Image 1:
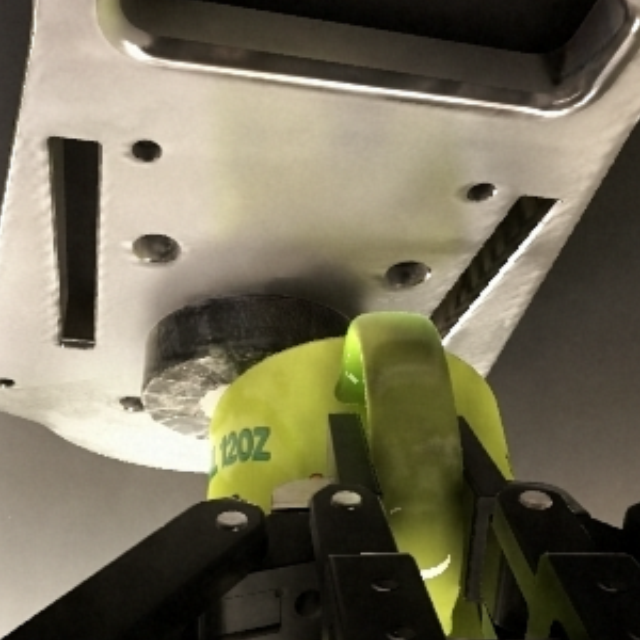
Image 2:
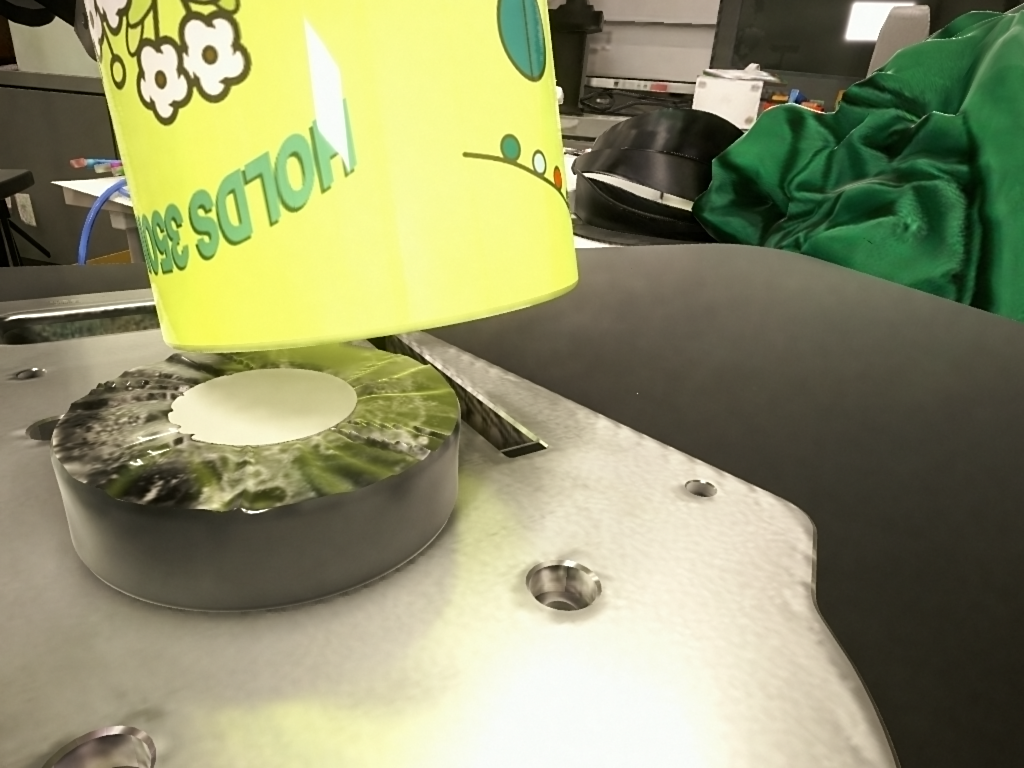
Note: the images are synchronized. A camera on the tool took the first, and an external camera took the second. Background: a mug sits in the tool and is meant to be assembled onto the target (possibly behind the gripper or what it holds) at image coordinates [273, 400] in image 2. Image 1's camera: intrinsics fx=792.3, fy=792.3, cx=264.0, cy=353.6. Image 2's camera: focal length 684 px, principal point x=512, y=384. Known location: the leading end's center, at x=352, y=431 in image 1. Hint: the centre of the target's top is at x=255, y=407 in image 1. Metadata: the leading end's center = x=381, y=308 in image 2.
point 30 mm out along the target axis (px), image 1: x=256, y=499
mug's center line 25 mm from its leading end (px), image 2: x=361, y=189
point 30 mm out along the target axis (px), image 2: x=259, y=242
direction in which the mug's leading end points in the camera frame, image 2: [0.13, 0.96, 0.24]
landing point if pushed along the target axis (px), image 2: x=382, y=357
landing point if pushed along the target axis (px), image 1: x=349, y=397
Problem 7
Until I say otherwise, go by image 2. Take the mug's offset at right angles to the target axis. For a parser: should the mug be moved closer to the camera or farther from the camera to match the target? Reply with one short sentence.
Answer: It should be moved closer to the camera.
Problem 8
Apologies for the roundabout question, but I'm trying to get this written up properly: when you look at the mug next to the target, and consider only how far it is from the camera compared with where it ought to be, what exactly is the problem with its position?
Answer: It's too far from the camera
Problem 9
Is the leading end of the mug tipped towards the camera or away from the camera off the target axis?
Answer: towards
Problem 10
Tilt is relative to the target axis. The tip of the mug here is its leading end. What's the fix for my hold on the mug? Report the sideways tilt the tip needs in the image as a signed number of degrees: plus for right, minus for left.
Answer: -8°
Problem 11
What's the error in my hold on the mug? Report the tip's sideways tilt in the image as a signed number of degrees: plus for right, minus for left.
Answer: 8°
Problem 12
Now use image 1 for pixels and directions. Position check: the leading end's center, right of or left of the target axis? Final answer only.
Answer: right
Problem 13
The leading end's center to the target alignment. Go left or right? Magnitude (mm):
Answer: 29 mm left
